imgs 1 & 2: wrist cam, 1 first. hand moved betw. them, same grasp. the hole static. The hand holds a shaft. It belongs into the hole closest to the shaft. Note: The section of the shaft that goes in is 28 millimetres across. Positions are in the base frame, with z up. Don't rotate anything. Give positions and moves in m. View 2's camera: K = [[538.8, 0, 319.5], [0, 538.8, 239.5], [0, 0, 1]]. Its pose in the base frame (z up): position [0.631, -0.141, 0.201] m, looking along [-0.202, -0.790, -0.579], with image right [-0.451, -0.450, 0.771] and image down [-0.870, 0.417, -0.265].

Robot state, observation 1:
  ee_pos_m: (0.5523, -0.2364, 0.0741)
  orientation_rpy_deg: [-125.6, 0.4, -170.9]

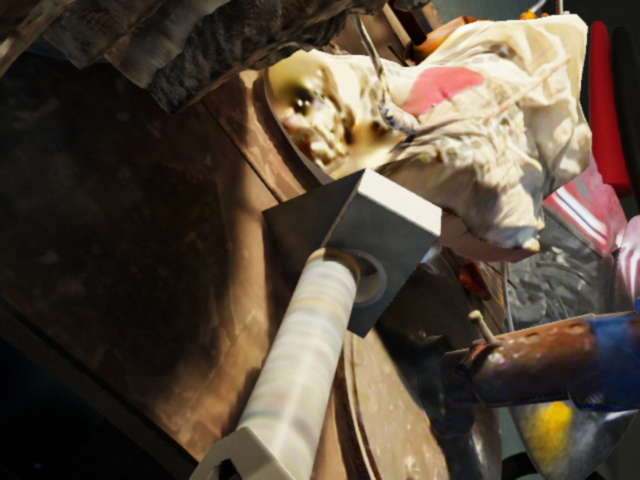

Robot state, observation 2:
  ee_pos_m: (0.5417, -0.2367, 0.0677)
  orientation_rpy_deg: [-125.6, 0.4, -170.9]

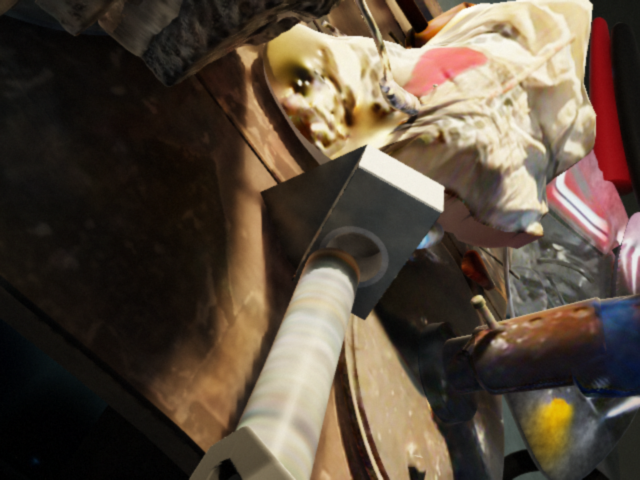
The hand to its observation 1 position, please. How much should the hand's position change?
(0.0106, 0.0003, 0.0064)
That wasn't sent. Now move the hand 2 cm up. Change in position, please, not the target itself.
(0.0000, 0.0000, 0.0200)
